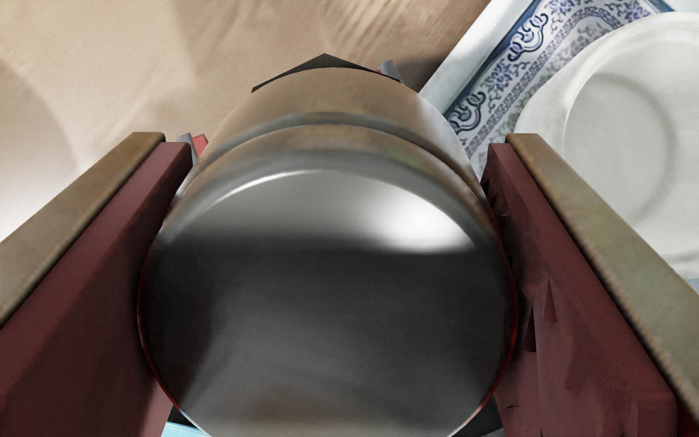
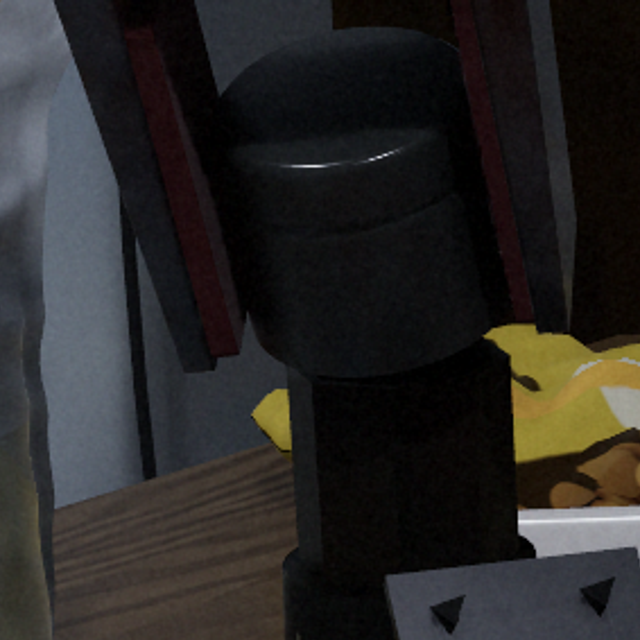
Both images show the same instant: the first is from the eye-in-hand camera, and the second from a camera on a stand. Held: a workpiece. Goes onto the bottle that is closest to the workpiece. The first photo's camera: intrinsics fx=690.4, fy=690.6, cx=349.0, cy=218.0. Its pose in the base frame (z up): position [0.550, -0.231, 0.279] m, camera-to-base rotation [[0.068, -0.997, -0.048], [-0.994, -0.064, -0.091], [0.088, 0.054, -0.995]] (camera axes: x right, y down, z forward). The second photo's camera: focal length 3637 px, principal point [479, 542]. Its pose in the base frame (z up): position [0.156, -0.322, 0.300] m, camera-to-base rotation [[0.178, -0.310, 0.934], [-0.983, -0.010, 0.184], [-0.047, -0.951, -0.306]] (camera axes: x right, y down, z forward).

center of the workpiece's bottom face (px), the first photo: [335, 205]
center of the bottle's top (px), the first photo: [331, 156]
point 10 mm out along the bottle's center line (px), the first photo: [337, 153]
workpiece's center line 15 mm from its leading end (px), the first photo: [331, 266]
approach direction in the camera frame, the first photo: [-0.09, -0.05, 0.99]
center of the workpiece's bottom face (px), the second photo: [386, 295]
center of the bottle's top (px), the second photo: [398, 358]
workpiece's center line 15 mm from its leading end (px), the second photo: [360, 184]
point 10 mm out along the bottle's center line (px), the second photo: [393, 274]
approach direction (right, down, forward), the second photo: [0.05, 0.95, 0.31]
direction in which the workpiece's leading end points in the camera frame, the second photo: [0.17, 0.78, 0.61]
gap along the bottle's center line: 9 mm
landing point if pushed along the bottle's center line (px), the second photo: [390, 371]
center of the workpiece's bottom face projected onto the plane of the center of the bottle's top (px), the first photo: [331, 202]

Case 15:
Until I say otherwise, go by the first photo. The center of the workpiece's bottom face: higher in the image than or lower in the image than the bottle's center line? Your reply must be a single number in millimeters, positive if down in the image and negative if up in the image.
6

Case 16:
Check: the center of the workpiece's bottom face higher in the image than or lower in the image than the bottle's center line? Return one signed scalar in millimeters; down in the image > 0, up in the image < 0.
6

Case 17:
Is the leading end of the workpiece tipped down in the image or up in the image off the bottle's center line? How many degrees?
20.6 degrees up

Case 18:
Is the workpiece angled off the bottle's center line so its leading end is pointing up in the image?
yes

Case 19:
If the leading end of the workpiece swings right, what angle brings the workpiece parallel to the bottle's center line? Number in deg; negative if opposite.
-5.2

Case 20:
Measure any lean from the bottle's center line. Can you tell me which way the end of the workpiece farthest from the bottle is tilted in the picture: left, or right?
Left
